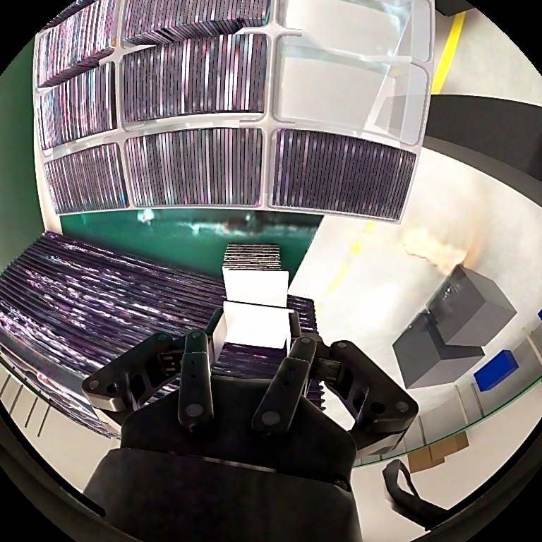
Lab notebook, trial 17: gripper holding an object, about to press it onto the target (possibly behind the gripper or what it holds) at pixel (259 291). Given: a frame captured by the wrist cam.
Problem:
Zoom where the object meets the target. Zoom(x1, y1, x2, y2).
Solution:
zoom(200, 260, 320, 380)
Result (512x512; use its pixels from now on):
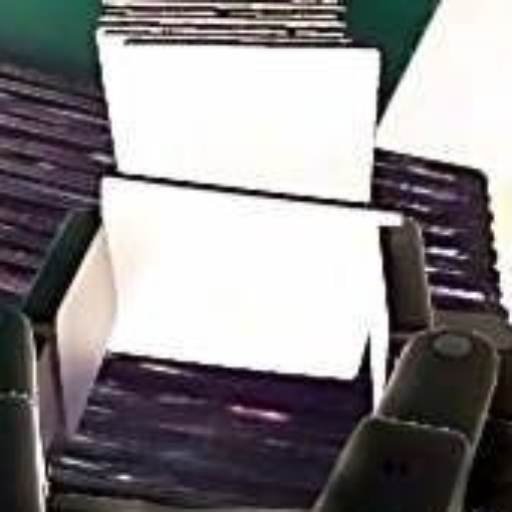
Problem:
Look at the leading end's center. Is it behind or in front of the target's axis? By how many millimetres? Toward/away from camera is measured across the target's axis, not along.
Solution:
Behind, 1 mm
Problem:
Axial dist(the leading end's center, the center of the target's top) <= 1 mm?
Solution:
No
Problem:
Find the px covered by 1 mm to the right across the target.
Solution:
5.1
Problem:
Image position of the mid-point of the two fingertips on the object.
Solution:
(243, 262)
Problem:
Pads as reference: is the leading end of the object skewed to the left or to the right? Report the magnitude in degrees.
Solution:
Hard to tell from this view: probably between 18 deg left and 35 deg right. A closer look or another angle would help.
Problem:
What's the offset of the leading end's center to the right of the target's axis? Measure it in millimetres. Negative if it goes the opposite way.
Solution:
0
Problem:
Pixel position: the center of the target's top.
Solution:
(253, 137)
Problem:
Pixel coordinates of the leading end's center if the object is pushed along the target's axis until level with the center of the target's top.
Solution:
(255, 141)
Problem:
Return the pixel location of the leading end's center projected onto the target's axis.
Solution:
(239, 276)
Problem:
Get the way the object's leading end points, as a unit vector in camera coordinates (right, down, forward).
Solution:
[0.03, -0.58, 0.81]
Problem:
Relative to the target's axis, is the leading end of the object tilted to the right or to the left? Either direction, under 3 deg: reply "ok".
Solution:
ok
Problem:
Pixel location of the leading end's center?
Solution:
(241, 280)
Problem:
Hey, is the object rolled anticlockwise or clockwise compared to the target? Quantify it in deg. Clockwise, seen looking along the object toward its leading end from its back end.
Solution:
Clockwise, 8 deg
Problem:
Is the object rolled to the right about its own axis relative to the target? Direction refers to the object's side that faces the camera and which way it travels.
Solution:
Yes
